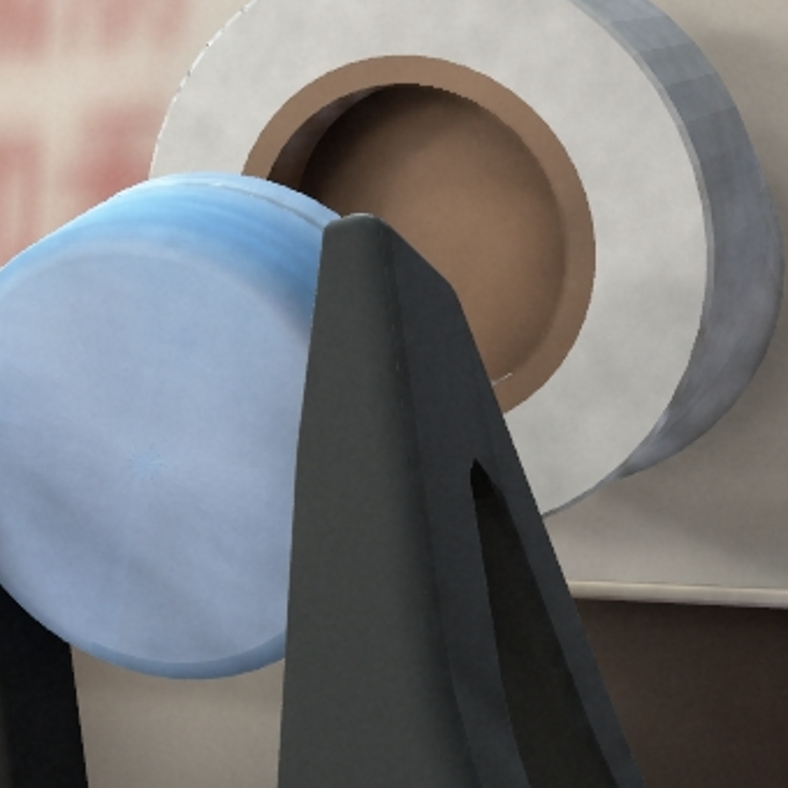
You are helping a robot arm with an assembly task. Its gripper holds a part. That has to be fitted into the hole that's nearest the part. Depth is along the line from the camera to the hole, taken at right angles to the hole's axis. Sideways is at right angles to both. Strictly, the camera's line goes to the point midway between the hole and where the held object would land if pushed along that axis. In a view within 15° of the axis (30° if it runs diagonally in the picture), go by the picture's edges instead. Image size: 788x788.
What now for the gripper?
Swing the part's tail end 8.5° up in the image and 2.9° away from the camera, pivoting on its leading end. Move the part 5 mm up in the image and 6 mm away from the camera. Then push it straight in.
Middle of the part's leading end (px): [226, 382]
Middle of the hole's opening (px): [404, 245]
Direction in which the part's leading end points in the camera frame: [0.41, -0.20, 0.89]
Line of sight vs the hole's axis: 22.1°
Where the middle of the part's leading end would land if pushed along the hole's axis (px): [475, 269]
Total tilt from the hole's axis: 9.0°
